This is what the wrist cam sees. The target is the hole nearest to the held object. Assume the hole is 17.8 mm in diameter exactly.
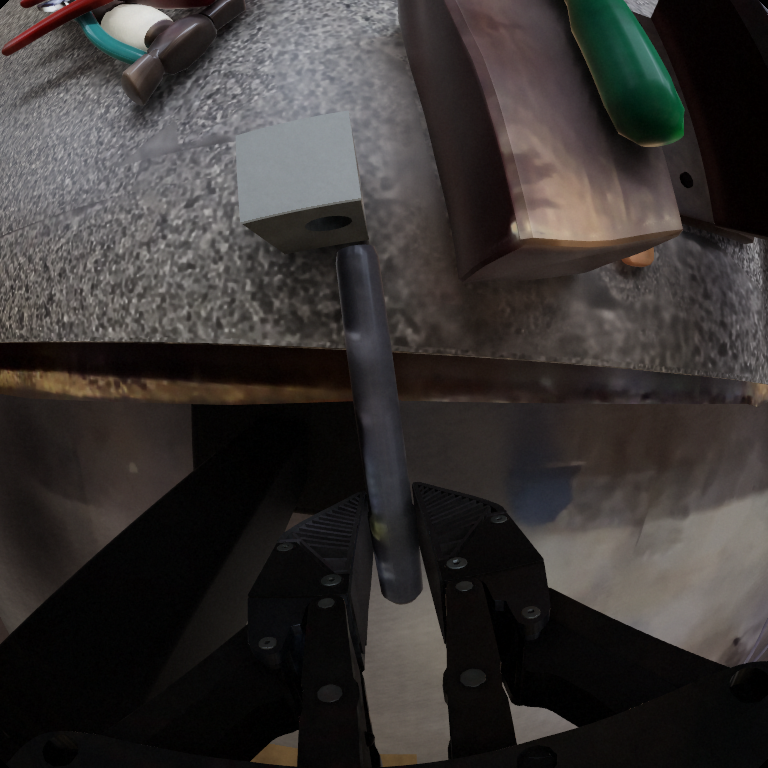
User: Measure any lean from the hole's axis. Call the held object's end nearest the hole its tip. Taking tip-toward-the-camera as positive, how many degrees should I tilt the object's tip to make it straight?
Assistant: 4 degrees
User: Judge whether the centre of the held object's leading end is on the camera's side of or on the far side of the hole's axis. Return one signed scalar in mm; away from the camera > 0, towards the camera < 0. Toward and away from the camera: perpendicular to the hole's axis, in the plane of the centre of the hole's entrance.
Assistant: -0.7
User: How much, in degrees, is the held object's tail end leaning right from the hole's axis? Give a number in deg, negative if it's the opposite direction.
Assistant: -1
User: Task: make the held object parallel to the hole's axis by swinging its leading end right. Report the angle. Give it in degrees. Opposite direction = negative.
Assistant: -1
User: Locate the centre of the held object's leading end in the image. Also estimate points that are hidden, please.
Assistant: (355, 250)
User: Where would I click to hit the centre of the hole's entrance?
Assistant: (328, 223)
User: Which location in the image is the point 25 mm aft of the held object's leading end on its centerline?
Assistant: (364, 316)
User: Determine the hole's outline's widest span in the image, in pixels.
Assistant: 48
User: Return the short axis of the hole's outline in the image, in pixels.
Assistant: 14
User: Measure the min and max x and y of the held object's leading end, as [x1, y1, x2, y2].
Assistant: [336, 243, 375, 255]
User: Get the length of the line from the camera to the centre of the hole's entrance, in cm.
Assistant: 14.2 cm
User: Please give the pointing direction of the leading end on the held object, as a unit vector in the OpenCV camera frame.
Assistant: [-0.13, -0.99, -0.08]
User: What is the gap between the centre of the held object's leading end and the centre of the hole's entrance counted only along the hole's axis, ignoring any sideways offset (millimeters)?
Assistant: 11.9
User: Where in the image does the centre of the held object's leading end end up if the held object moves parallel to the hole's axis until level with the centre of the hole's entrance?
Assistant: (351, 220)
